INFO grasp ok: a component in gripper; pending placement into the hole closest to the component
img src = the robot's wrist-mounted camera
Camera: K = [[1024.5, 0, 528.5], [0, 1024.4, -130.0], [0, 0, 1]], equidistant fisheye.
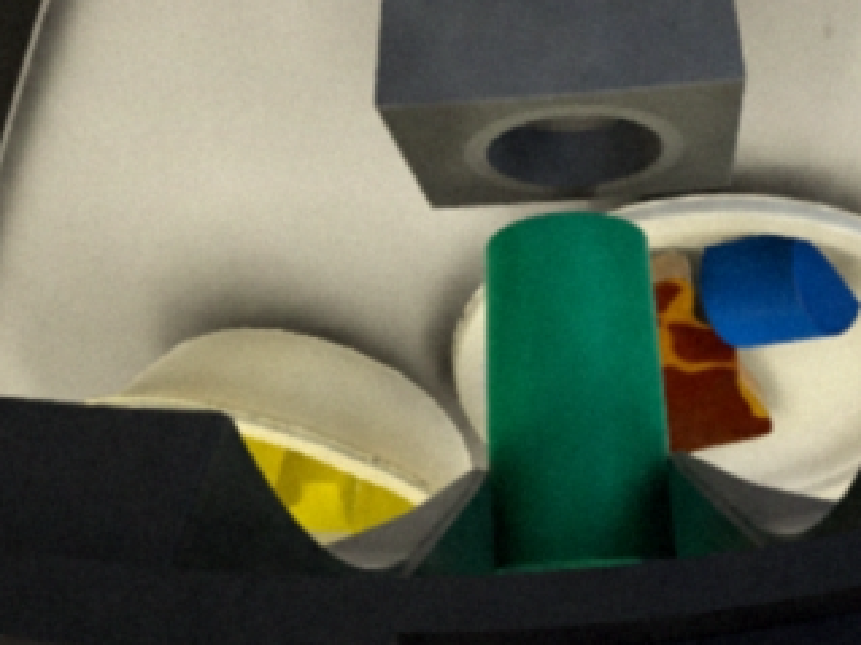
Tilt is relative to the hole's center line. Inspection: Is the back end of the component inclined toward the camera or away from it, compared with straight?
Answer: The back end is inclined 7° toward the camera.
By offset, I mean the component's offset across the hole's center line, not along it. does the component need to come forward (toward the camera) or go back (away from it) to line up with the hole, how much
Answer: forward, 11 mm
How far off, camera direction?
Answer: 11 mm too far from the camera.
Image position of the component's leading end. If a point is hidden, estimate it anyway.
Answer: (566, 247)
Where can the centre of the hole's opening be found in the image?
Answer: (574, 153)
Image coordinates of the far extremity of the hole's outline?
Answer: (575, 186)
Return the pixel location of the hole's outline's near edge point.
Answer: (573, 115)
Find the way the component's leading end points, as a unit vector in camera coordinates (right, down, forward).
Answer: [-0.03, -0.69, 0.73]
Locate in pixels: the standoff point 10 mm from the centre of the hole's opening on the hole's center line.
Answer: (577, 206)
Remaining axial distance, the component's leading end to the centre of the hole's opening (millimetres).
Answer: 14 mm
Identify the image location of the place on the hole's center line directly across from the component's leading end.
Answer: (578, 227)
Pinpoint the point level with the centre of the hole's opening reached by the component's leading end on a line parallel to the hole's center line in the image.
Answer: (563, 177)
